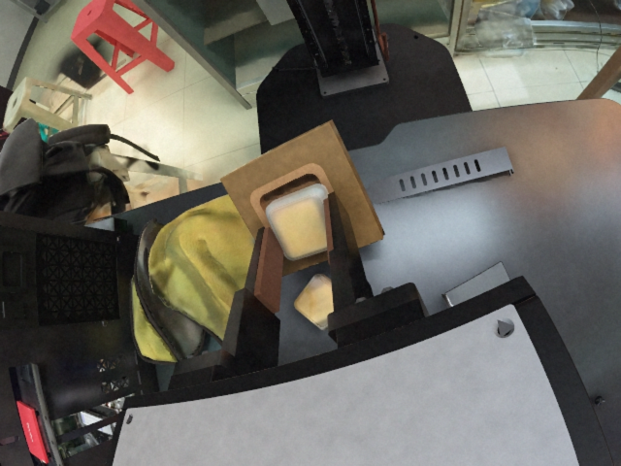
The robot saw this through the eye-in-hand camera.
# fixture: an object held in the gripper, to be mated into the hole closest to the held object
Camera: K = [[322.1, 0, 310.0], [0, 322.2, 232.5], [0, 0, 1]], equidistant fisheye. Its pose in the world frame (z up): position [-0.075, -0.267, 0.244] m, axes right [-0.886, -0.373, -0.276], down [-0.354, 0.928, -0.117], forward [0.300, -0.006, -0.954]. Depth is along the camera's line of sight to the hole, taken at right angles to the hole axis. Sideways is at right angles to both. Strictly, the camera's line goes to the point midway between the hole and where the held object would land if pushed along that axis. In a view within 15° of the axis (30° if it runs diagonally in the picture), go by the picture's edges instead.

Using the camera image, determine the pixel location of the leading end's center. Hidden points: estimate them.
(306, 220)
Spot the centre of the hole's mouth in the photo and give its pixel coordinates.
(299, 213)
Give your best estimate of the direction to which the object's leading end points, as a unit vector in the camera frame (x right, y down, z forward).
[0.16, -0.35, 0.92]
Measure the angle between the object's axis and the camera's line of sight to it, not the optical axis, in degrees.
21
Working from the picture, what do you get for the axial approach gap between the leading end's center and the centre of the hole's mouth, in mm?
5.4
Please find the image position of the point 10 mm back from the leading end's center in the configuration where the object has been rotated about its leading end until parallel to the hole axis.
(303, 227)
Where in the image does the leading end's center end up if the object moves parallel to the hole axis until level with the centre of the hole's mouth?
(308, 216)
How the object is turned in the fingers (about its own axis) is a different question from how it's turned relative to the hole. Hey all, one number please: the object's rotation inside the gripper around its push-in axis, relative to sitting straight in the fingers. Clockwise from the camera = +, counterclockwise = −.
6°
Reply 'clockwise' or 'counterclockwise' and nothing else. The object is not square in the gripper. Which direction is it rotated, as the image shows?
clockwise
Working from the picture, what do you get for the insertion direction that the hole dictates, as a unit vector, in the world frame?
[0.29, -0.45, -0.85]
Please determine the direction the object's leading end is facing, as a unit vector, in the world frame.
[0.26, -0.39, -0.88]
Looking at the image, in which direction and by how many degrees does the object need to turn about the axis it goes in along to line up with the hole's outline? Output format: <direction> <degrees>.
counterclockwise 4
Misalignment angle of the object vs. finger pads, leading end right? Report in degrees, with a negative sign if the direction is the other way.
0
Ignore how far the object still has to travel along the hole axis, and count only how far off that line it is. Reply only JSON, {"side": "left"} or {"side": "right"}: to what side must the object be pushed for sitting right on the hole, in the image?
{"side": "left"}
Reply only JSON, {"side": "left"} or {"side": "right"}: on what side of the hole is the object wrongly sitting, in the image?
{"side": "right"}
